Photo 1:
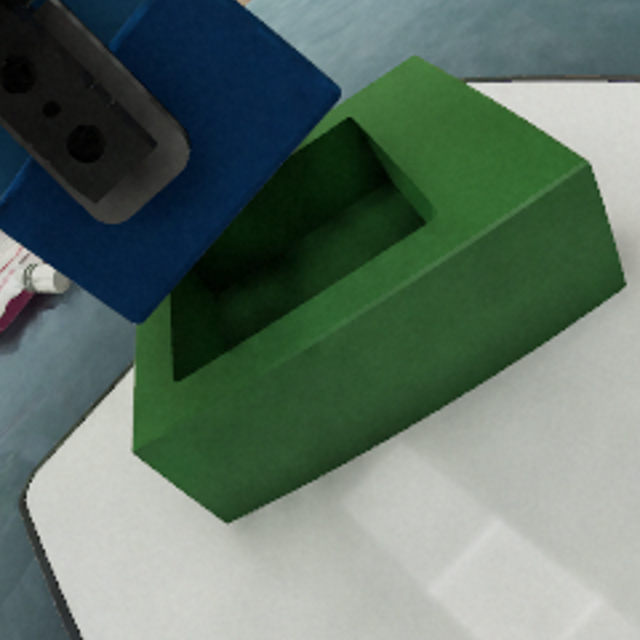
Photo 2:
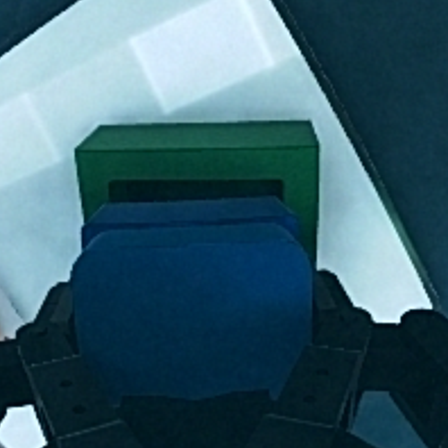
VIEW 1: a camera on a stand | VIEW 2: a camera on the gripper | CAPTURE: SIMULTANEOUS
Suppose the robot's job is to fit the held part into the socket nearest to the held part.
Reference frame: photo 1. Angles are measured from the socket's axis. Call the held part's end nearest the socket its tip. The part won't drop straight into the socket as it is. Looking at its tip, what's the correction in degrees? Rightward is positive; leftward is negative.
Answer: -13.1°
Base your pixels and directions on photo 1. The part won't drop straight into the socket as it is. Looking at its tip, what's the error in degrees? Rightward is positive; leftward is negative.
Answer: +13.1°
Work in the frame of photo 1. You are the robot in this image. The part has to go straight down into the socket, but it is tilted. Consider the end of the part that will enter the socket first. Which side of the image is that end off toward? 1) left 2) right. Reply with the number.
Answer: 2
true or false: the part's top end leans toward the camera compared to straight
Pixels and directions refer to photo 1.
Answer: false
